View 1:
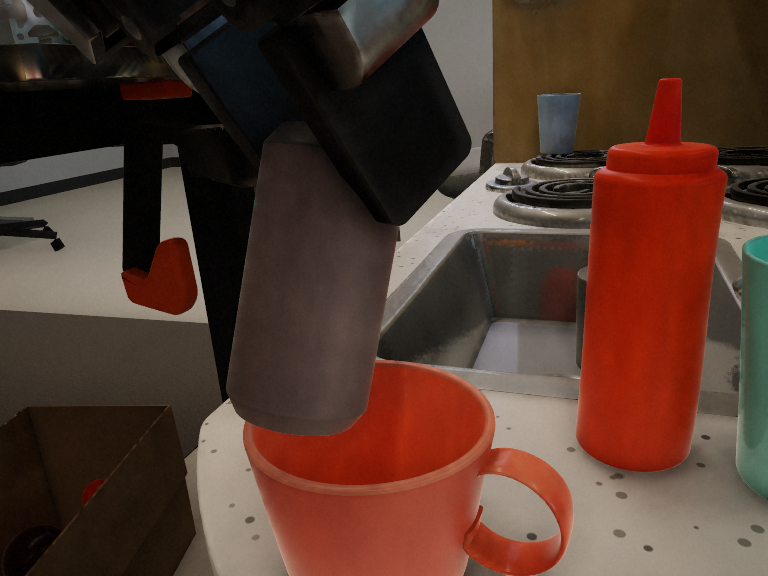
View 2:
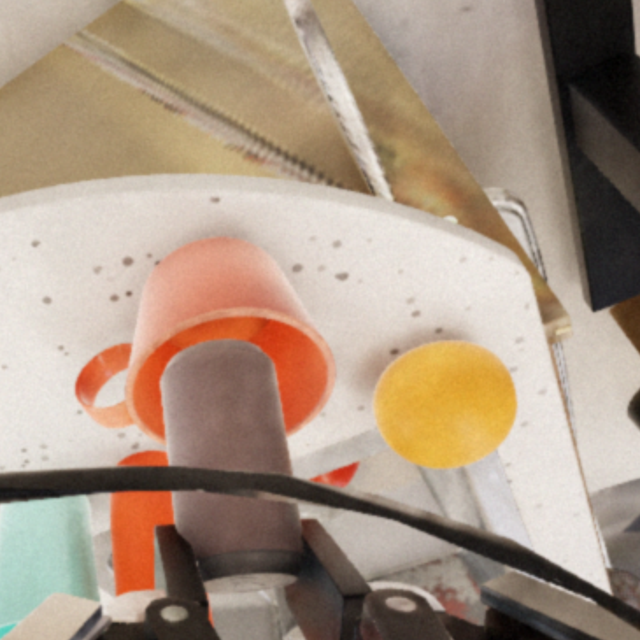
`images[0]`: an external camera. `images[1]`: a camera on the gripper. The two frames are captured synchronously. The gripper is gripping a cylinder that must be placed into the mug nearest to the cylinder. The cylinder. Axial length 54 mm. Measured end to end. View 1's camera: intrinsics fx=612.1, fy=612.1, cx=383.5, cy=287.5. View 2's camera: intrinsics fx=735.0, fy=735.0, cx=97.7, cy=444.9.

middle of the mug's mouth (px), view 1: [369, 414]
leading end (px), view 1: [294, 414]
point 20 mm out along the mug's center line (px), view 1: [362, 335]
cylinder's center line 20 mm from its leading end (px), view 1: [311, 314]
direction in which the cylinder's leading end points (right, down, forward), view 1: [-0.17, 0.98, 0.09]
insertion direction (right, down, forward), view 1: [0.06, 0.94, 0.32]
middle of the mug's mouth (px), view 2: [229, 390]
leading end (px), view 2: [215, 362]
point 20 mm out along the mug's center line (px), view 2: [239, 445]
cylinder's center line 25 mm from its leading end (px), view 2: [227, 458]
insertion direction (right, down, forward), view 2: [-0.02, -0.76, 0.65]
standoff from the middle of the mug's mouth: 12.8 mm
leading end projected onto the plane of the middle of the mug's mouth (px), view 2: [209, 327]
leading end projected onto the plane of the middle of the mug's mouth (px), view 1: [301, 470]

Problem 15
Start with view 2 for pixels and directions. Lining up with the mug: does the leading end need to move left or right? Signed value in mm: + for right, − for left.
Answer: +2.2

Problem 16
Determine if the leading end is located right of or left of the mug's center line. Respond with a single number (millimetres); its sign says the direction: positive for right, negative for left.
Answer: -2.2

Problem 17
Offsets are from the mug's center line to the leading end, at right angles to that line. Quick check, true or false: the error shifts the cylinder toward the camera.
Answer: True

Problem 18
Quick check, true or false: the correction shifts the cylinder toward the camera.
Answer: False

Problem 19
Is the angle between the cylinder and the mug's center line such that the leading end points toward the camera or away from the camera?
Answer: toward

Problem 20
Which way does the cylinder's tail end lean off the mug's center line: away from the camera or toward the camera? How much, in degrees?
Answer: 19 degrees away

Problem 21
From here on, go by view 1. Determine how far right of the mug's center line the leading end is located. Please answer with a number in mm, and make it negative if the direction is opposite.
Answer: -15.7

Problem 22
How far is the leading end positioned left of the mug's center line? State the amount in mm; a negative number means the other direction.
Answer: +15.7

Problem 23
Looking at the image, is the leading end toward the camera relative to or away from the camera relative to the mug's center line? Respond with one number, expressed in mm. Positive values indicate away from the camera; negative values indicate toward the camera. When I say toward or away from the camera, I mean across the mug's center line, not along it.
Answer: -18.7

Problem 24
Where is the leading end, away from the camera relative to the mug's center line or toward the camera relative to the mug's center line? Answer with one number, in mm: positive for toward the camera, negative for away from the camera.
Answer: +18.7

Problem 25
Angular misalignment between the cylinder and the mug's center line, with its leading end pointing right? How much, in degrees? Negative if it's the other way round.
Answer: -15

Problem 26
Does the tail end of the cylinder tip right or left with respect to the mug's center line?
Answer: right
